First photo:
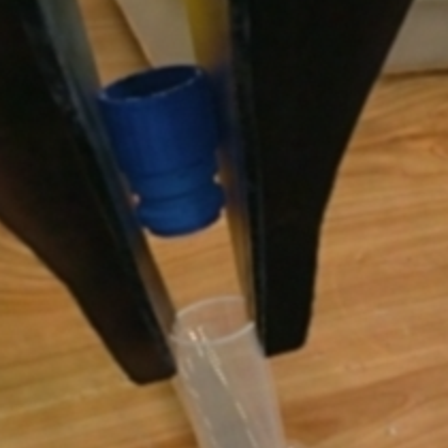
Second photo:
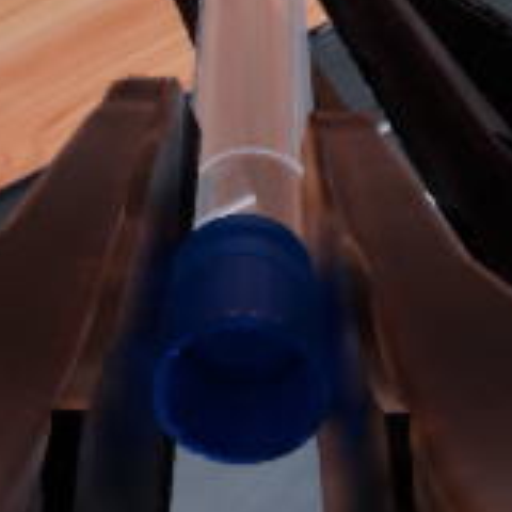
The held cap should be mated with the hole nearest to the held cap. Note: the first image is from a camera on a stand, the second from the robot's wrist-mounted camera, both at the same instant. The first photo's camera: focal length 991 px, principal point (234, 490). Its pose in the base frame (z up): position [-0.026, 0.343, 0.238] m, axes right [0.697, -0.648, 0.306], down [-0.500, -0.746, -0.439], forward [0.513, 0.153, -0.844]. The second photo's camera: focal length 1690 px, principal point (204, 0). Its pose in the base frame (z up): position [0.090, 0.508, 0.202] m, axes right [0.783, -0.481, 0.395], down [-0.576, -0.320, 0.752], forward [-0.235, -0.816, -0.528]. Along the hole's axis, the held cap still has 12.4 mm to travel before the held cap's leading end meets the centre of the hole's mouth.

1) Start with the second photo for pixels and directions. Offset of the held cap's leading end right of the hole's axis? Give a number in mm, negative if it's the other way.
-0.6
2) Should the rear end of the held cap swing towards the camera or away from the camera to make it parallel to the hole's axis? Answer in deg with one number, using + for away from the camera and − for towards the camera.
0.2
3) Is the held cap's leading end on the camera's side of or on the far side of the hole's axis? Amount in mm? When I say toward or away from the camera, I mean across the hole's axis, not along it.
Camera's side, 2.7 mm
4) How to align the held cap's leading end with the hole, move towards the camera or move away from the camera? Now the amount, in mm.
Away, 2.7 mm
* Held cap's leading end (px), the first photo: (184, 221)
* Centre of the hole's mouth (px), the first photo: (212, 319)
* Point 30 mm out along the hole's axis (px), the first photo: (155, 79)
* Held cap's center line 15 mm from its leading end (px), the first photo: (154, 97)
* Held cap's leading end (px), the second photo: (243, 262)
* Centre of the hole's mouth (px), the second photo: (250, 209)
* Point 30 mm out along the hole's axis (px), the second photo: (248, 432)
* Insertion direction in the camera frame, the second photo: [0.03, -0.42, 0.91]
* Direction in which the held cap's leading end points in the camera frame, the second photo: [0.03, -0.41, 0.91]
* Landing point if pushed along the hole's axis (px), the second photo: (244, 182)
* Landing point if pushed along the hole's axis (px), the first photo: (206, 311)
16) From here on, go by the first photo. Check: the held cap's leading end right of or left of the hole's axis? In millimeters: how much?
Left, 0.6 mm
